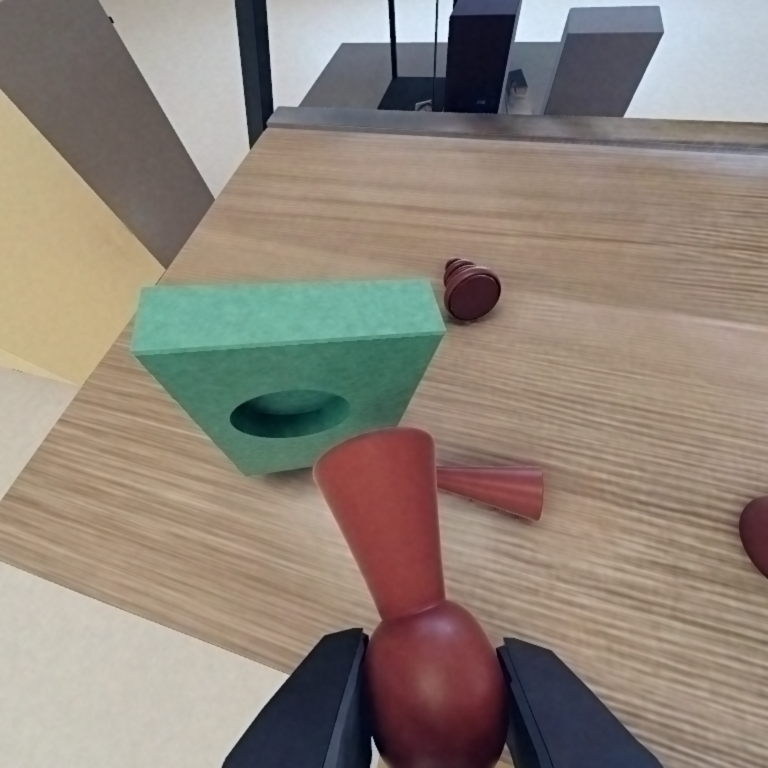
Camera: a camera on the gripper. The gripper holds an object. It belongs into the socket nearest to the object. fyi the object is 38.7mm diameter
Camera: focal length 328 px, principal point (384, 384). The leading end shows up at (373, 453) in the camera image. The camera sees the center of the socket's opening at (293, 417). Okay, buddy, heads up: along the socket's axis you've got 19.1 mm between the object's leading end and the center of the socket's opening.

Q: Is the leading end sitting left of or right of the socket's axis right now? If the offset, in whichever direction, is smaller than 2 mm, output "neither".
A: right
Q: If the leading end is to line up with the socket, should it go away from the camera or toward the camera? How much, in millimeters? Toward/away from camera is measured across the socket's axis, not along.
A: away, 7 mm
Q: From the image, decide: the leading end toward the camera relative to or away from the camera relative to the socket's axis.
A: toward
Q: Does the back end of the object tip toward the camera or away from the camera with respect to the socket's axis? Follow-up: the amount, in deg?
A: toward, 6 degrees
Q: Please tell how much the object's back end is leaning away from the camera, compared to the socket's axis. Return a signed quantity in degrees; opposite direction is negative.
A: -6
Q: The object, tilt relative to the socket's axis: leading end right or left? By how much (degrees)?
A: left, 4 degrees
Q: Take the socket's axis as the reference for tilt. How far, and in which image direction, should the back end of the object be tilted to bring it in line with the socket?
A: 4° to the left
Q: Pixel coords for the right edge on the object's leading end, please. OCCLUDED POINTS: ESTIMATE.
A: (430, 440)
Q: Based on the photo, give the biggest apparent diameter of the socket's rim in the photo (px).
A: 122 px
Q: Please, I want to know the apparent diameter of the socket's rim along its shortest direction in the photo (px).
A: 47 px
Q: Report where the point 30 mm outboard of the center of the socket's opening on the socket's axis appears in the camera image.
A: (300, 507)
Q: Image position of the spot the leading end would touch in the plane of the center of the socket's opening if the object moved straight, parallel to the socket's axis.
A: (363, 399)
